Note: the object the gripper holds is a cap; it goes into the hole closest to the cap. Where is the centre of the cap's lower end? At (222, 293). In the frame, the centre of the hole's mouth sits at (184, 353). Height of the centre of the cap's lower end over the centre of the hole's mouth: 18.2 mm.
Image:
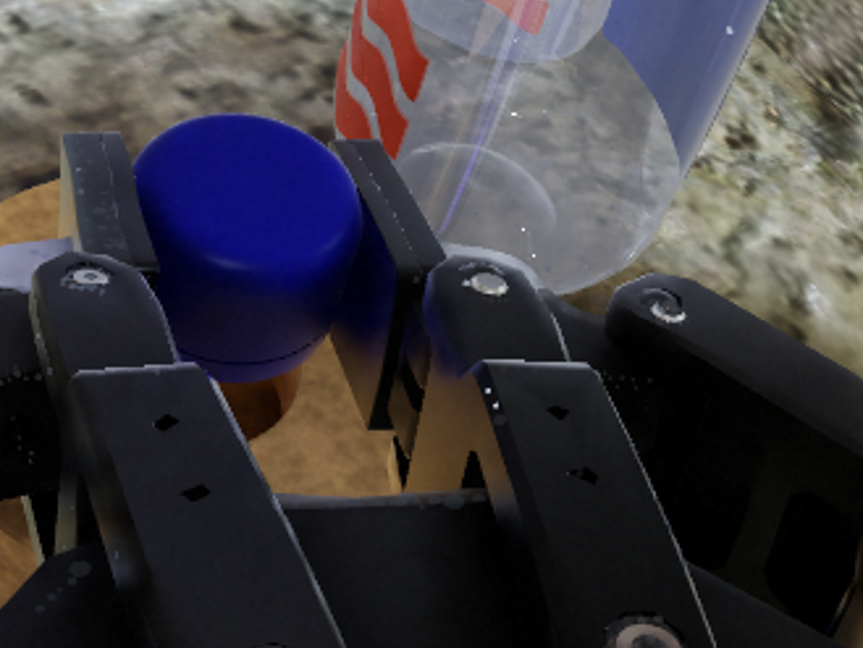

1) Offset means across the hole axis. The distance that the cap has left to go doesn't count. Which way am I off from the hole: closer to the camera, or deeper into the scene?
Closer to the camera.
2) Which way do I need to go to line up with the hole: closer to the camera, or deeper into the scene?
Deeper into the scene.
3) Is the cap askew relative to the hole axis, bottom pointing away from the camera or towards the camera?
away
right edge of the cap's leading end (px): (331, 320)
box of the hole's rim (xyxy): [64, 266, 301, 449]
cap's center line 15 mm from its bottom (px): (242, 214)
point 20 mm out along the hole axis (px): (209, 255)
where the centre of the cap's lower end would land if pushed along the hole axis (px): (198, 381)
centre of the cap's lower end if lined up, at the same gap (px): (207, 265)
